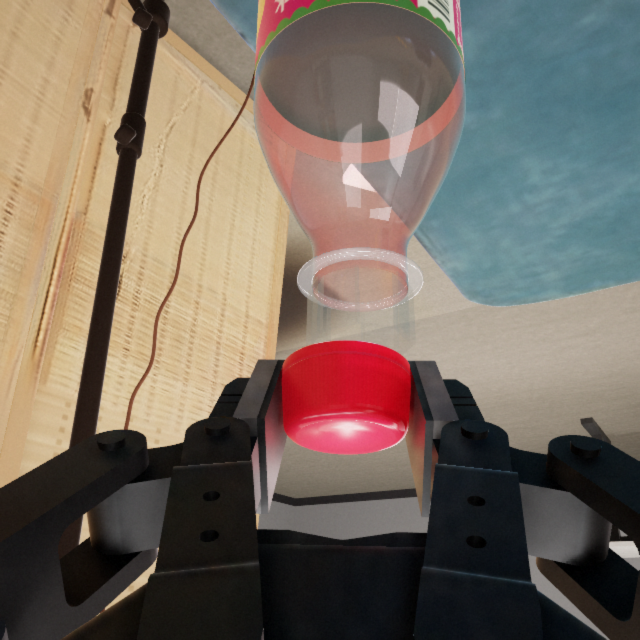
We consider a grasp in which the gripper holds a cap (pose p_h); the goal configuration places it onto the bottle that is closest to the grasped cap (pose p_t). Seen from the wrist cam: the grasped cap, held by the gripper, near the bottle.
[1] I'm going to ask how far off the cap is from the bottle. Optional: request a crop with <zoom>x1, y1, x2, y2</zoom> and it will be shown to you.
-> <zoom>260, 290, 470, 500</zoom>
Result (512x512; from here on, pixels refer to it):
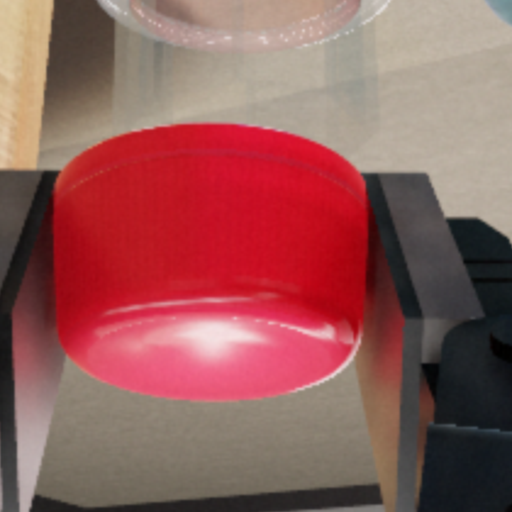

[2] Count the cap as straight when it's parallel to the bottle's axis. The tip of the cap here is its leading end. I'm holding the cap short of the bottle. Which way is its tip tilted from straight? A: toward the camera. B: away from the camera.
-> B

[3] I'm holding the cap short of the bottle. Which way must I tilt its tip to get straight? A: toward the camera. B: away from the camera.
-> A
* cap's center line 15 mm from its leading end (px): [209, 332]

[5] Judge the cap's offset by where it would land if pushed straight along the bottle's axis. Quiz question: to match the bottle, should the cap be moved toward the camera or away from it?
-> Toward it

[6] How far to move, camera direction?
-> 7 mm toward the camera.
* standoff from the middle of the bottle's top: 4 mm
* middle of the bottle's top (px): [245, 133]
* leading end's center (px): [210, 193]
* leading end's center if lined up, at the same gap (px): [245, 168]
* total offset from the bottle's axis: 8 mm
